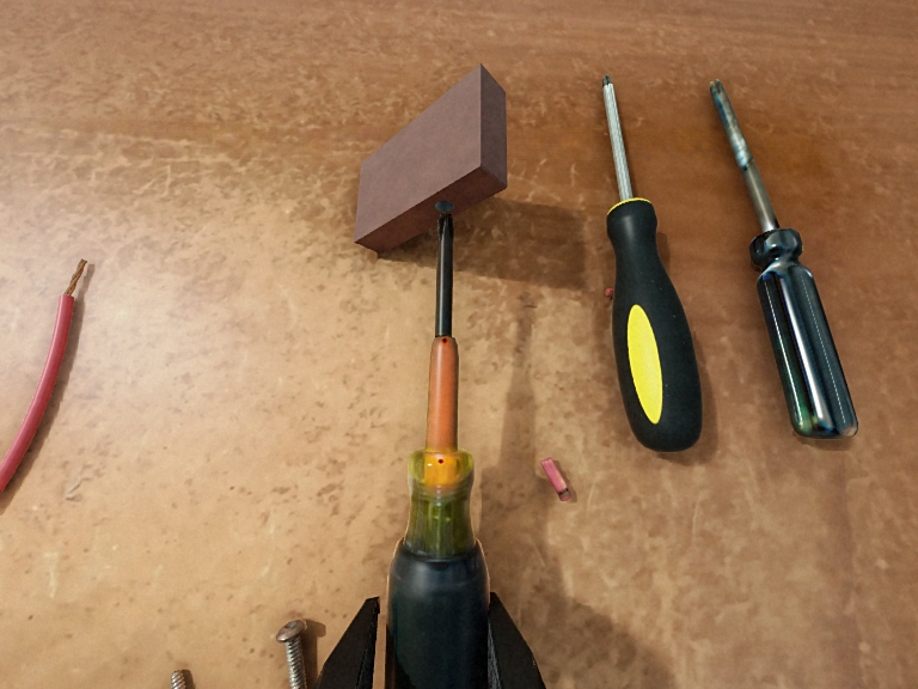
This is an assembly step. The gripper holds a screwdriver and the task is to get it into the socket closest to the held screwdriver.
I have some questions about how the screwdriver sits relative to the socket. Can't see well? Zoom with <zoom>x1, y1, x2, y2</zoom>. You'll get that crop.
<zoom>390, 190, 530, 330</zoom>
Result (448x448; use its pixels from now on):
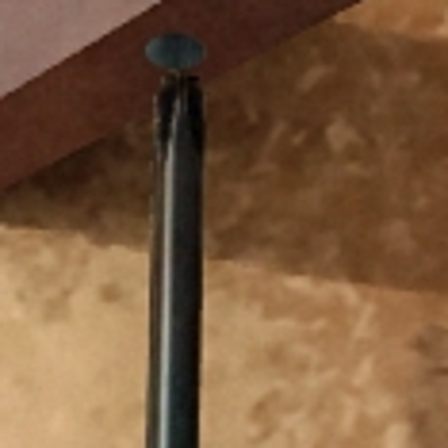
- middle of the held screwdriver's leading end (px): (181, 75)
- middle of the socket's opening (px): (175, 52)
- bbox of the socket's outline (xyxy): [146, 34, 203, 69]
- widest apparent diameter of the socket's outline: 58 px
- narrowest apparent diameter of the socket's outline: 35 px
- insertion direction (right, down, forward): [0.02, -0.97, 0.25]
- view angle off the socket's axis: 55.4°
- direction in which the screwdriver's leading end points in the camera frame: [0.02, -0.99, 0.15]
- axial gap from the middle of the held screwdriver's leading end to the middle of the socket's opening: 4.0 mm
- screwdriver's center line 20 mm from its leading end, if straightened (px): (175, 274)
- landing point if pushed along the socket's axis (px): (182, 38)
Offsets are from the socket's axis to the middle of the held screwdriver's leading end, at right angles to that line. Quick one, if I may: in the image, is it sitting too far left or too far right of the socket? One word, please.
right
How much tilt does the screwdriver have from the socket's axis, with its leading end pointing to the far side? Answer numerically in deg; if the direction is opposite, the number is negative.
-5.7
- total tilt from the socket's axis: 5.7°
